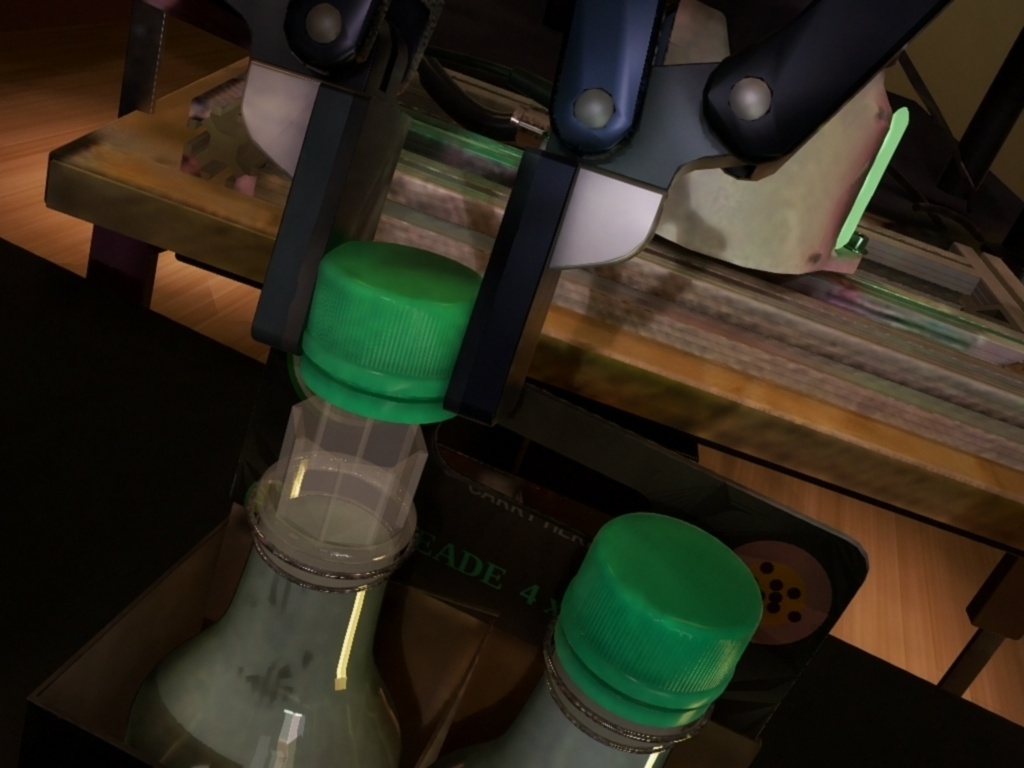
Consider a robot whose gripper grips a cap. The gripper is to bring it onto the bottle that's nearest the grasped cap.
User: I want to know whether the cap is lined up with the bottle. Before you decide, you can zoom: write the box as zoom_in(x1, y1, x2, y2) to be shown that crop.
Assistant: zoom_in(250, 210, 580, 540)
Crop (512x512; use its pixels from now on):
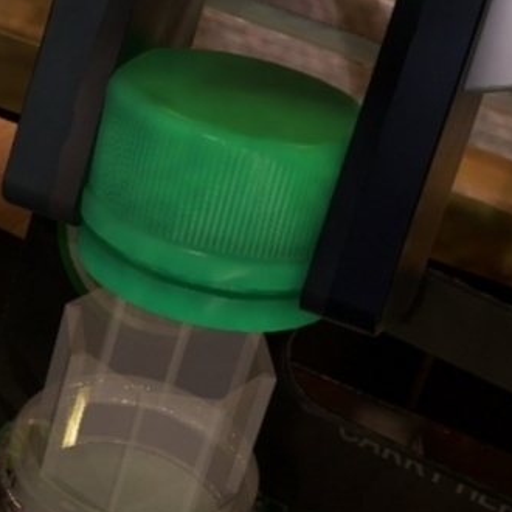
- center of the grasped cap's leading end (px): (208, 269)
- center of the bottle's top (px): (171, 341)
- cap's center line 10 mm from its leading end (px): (230, 174)
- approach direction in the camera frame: [-0.31, 0.83, 0.47]
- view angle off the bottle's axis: 57°
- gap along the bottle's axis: 6.4 mm
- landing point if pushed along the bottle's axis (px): (191, 324)
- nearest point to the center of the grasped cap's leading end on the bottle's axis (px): (188, 286)
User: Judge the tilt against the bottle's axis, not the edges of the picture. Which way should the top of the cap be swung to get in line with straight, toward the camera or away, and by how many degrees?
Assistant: Toward the camera, 6°
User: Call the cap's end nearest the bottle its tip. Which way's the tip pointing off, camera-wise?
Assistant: Toward the camera.
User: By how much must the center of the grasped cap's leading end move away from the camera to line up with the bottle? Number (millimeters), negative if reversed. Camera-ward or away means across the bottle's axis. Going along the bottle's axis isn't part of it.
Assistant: -4.0
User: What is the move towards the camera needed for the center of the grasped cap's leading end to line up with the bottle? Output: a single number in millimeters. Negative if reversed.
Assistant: +4.0
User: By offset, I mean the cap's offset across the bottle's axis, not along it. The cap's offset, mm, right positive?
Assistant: 1.4 mm
